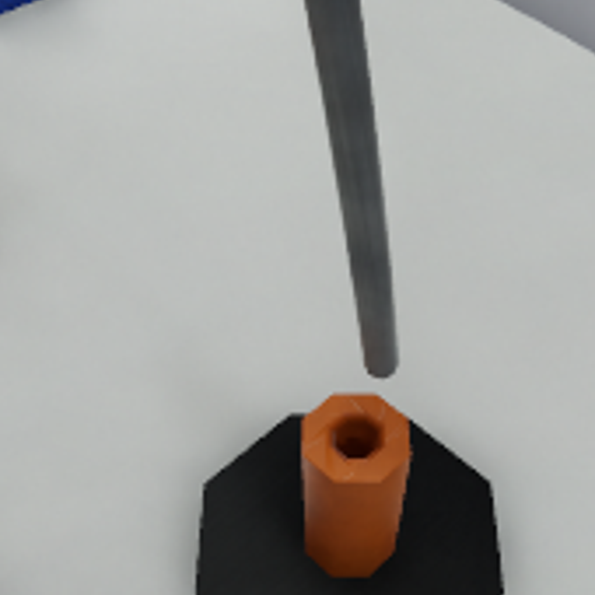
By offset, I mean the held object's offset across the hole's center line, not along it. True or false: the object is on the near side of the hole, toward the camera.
False

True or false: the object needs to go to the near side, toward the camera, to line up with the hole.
True

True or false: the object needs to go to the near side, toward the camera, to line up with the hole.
True

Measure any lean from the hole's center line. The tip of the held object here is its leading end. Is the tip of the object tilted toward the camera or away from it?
away

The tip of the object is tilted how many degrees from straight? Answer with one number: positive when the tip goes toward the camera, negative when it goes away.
-3°

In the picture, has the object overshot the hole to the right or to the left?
It has overshot to the right.

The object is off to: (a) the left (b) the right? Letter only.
b

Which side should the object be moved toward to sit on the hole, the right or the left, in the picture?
left

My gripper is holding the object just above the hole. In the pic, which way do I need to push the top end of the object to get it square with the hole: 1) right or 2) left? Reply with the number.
1

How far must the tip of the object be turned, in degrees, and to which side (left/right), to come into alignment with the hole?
7 degrees, left
